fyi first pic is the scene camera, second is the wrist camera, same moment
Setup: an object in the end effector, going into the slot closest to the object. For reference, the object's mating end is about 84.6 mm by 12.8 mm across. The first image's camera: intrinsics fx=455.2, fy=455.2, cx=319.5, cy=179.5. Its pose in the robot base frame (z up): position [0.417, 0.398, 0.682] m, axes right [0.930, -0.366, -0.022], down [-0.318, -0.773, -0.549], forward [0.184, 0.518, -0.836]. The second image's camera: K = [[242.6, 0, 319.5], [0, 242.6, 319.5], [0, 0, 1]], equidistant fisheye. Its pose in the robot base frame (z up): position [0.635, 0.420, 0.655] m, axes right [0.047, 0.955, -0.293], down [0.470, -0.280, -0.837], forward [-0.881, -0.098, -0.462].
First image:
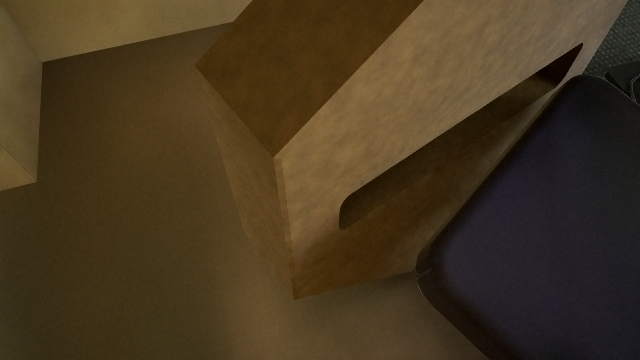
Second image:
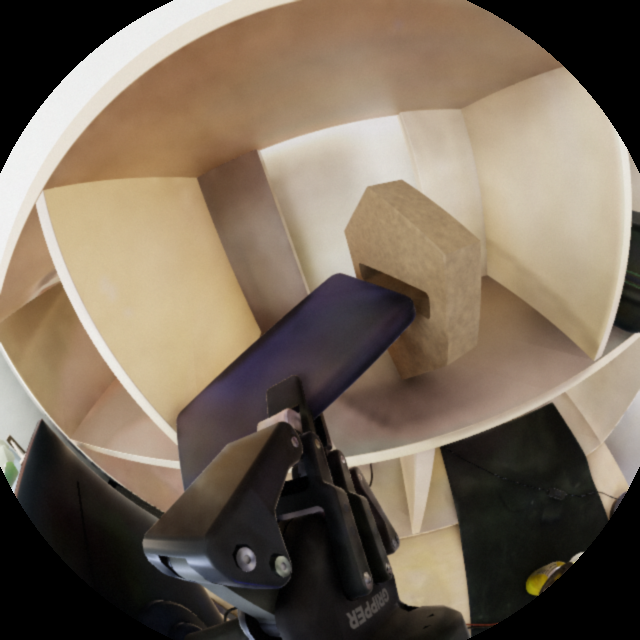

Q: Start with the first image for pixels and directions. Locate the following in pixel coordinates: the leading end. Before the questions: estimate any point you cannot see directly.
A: x=501, y=155
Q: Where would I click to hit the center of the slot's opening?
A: x=470, y=130
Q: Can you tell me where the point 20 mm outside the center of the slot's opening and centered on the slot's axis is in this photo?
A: x=530, y=180
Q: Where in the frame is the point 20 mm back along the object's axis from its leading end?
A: x=565, y=210
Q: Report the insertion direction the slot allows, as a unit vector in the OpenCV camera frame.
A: [-0.59, -0.66, 0.45]
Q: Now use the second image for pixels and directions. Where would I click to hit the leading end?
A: x=373, y=287
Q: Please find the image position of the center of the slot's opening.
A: x=388, y=284
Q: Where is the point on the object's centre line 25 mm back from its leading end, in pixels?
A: x=347, y=310
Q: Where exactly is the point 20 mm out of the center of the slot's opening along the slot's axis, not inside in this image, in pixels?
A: x=363, y=295
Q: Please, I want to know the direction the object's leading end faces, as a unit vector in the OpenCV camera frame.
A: [0.73, -0.66, 0.17]
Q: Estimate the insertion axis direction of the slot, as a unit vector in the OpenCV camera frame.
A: [0.91, -0.39, 0.13]
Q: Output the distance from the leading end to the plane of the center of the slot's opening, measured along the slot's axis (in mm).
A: 11.3
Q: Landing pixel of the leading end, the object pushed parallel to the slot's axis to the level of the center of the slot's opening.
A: x=386, y=281
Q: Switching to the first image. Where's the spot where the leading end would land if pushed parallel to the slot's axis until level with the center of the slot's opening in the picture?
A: x=468, y=128
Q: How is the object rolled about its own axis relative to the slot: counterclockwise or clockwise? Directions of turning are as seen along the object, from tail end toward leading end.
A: Clockwise
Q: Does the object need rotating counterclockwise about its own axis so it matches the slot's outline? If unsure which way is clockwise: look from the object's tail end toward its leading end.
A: Yes
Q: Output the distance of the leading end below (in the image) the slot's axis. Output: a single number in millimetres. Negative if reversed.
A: -0.2
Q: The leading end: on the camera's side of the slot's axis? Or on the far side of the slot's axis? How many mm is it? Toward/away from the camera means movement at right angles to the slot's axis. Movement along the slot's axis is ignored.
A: 2.6 mm to the camera's side
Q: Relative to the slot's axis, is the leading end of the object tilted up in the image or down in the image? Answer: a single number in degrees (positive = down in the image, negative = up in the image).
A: -1
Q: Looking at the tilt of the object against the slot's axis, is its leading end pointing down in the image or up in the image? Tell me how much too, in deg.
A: 1 degree up
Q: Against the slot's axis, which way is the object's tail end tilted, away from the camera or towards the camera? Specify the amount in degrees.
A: 19 degrees away
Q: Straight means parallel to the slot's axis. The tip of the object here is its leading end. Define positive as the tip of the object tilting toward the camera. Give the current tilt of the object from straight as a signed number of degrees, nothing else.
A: 19
